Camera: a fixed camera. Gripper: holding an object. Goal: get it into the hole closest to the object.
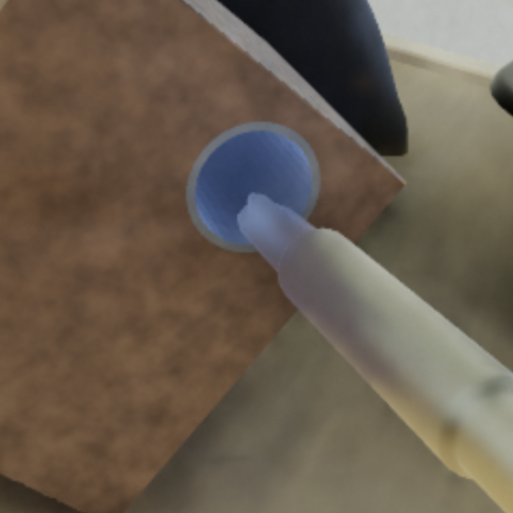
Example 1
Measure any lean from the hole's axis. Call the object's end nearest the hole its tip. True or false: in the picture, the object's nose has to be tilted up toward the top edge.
True

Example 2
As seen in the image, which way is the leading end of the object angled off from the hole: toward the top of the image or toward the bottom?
bottom

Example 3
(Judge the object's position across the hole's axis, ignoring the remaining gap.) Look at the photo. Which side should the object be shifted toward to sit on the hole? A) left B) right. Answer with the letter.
B

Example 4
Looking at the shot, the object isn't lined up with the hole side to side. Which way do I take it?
Right

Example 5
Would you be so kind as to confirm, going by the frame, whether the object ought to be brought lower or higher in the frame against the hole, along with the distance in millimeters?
Higher, 1.6 mm
